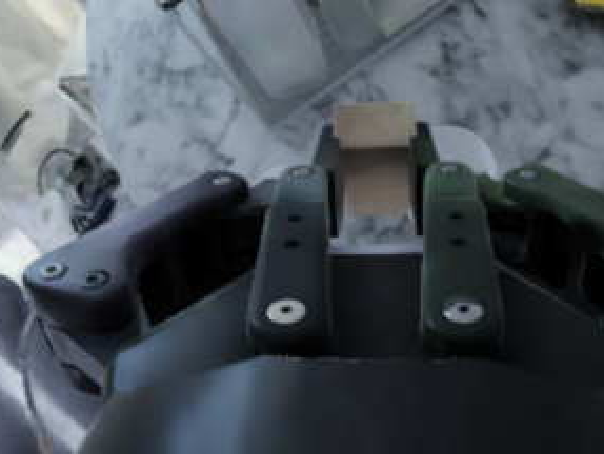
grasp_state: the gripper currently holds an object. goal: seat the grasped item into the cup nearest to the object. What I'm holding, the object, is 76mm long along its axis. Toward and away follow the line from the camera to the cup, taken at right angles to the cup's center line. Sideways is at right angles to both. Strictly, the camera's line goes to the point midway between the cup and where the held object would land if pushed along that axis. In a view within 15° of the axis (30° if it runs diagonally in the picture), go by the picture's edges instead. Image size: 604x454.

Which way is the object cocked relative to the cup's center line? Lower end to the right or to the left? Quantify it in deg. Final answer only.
9.9° left

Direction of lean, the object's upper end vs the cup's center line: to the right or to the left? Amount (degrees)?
9.9° right

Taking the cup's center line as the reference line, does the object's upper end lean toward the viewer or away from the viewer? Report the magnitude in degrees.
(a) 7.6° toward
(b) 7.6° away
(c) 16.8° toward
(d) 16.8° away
a

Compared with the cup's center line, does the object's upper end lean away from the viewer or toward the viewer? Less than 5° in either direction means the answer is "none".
toward

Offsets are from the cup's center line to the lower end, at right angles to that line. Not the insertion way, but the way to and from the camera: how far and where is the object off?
1.6 mm too close to the camera

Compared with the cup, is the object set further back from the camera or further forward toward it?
Further forward
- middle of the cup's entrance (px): (443, 172)
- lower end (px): (379, 199)
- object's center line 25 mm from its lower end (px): (378, 180)
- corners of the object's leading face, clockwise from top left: (350, 183), (407, 181), (409, 214), (351, 217)
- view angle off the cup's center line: 23.7°
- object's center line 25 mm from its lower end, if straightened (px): (364, 177)
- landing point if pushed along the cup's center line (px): (383, 204)
